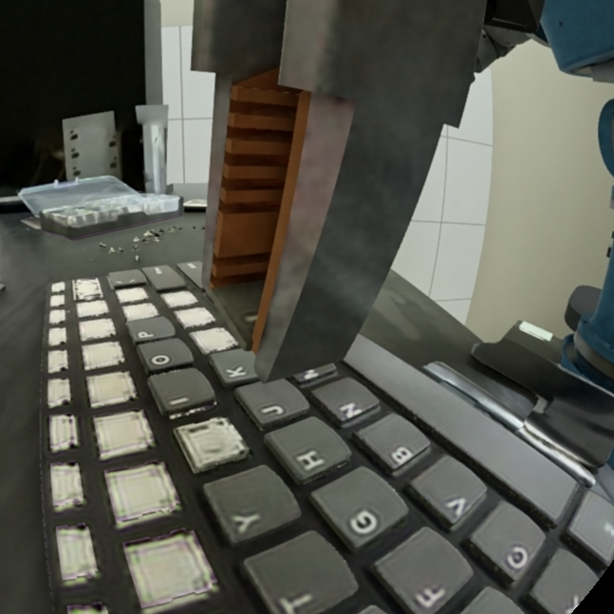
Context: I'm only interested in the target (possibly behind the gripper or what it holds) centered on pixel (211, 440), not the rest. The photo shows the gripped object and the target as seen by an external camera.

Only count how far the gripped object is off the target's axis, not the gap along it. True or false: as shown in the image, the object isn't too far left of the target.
True

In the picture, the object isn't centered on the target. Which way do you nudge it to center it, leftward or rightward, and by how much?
Leftward, 9.4 mm

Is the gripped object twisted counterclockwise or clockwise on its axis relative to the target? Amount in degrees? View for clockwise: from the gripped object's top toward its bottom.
clockwise, 1°

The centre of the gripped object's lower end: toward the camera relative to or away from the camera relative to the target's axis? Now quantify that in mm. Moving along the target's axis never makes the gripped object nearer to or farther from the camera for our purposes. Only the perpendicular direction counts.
toward, 0.5 mm

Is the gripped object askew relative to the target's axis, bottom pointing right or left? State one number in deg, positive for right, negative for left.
-6

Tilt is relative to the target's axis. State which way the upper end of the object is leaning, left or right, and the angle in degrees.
Right, 6 degrees

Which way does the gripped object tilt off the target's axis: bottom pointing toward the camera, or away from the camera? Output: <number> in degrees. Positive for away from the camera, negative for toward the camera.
13

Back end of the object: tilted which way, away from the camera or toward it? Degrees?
Toward the camera, 13°

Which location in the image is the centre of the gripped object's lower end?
(264, 313)

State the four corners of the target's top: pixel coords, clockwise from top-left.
(173, 428), (225, 414), (251, 452), (193, 470)

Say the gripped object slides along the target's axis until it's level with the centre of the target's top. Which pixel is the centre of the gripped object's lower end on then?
(252, 444)

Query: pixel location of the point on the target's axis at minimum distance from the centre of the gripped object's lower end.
(212, 310)
